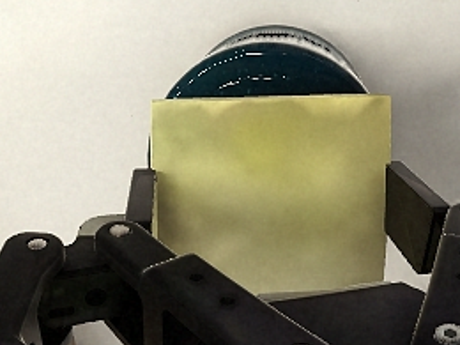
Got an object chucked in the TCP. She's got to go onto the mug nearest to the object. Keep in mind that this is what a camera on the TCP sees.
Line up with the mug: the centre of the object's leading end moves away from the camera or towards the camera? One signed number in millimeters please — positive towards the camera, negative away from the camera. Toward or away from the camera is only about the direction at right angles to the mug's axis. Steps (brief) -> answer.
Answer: Leading end at (267,213), mug at (266,169)
Gap along the axis ≈ 28.6 mm
Pushed straight on, it lands at (271,185)
Its miss has a component of 14.5 px away from the camera
Scale that way ≈ 2.47 px/mm
Offset = 14.5 / 2.47 = 5.9 mm
So: 5.9

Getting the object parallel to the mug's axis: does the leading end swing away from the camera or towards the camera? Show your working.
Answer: Leading end at (267,213)
10 mm back along its center line: (272,220)
If it were straight, that would be at (265,225)
The difference has a component of 6.2 px towards the camera
At about 2.91 px/mm, that's 6.2 / 2.91 = 2.1 mm
Its rear end leans asin(2.1 / 10) = 12° that way, so its leading end points away from the camera
So: towards
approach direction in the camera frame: [0.24, -0.16, 0.96]
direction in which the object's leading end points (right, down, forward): [0.03, 0.02, 1.00]
